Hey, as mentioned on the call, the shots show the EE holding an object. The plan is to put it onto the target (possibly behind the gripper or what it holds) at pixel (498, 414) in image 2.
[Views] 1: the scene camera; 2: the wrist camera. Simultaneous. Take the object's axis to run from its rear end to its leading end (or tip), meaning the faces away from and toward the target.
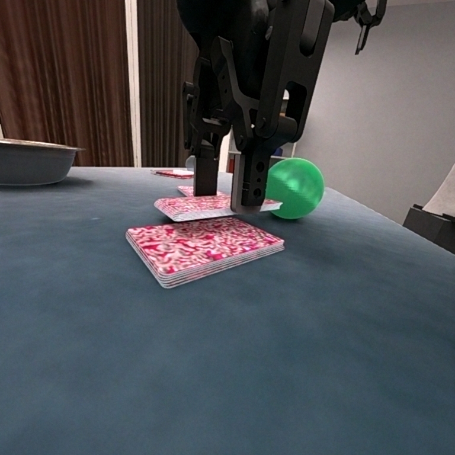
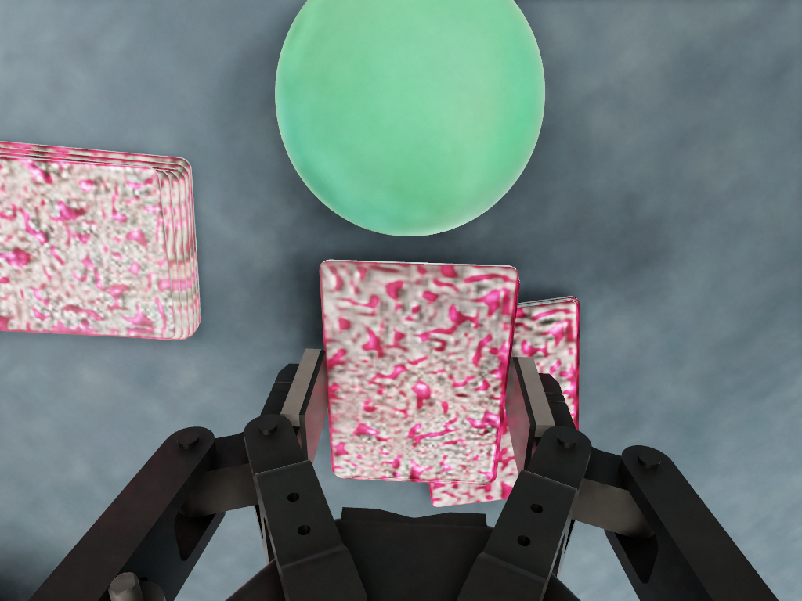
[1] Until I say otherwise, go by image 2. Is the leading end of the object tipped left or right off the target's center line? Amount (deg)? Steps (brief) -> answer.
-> Leading end at (419, 386)
10 mm back along its center line: (418, 405)
If it were straight, that would be at (421, 404)
The difference has a component of 2.8 px left
At about 3.08 px/mm, that's 2.8 / 3.08 = 0.9 mm
Its rear end leans asin(0.9 / 10) = 5° that way, so its leading end points right
=> right, 5°
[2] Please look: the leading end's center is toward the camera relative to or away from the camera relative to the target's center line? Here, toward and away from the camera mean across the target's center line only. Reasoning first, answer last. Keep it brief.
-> Image 2: leading end at (419, 386), target at (498, 414)
Image 1: leading end at (216, 206), target at (210, 235)
Let g be the gap along the axis, d the offset away from image 2's camera, and s the offset to the right in image 2
s ≈ -25.6 mm
In image 2 it looks -16.0 mm out along the axis: 0.63 g + 0.77 d + 0.07 s = -16.0
In image 1 it looks 23.8 mm out along the axis: 0.93 g - 0.25 d - 0.27 s = 23.8
Solving: g = 10.8 mm, d = -27.3 mm
=> toward
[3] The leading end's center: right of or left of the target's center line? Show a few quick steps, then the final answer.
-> Leading end at (419, 386), target at (498, 414)
Gap along the axis ≈ 10.8 mm
Pushed straight on, it lands at (417, 369)
Its miss has a component of 69.9 px left
Scale that way ≈ 2.74 px/mm
Offset = 69.9 / 2.74 = 25.5 mm
=> left
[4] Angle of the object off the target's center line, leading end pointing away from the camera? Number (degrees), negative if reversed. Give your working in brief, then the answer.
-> Leading end at (419, 386)
10 mm back along its center line: (418, 405)
If it were straight, that would be at (421, 404)
The difference has a component of 1.0 px away from the camera
At about 2.53 px/mm, that's 1.0 / 2.53 = 0.4 mm
Its rear end leans asin(0.4 / 10) = 2° that way, so its leading end points toward the camera
=> -2
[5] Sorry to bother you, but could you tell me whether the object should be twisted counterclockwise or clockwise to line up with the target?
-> Counterclockwise
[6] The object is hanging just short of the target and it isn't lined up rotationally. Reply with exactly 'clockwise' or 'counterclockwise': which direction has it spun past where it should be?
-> clockwise
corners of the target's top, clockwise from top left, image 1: (125, 229), (232, 216), (287, 240), (162, 276)
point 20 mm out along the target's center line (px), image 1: (213, 205)
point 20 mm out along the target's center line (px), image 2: (510, 450)
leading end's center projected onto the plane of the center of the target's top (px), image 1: (215, 219)
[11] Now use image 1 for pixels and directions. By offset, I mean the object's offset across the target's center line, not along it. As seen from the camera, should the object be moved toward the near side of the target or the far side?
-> near
